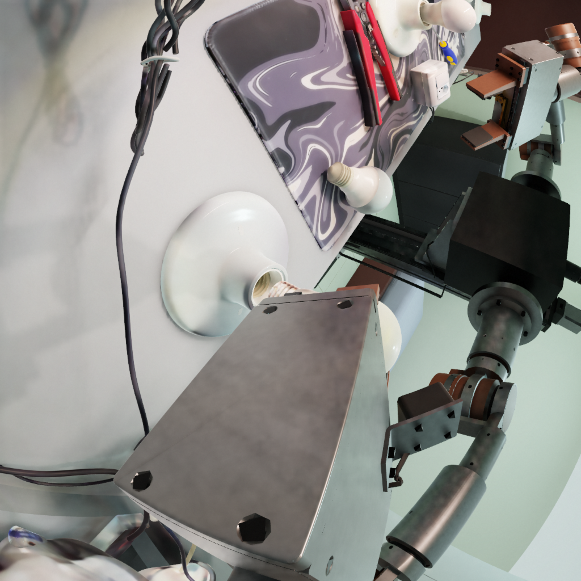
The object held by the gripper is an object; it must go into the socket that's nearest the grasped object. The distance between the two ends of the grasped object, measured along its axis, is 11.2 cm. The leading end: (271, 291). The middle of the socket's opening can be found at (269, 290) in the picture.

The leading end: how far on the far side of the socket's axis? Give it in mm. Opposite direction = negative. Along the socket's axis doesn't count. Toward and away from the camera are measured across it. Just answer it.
0.2

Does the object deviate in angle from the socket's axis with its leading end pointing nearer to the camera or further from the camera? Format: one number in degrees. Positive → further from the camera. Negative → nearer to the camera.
-1

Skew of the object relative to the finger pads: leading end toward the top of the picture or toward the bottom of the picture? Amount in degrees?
Up, 20°
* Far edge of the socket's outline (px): (281, 296)
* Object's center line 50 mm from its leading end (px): (320, 319)
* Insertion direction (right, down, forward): [-0.73, -0.39, 0.57]
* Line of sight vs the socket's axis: 52°
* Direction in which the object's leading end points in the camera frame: [-0.74, -0.40, 0.55]
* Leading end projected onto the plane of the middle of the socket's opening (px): (269, 290)
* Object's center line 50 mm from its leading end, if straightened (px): (319, 318)
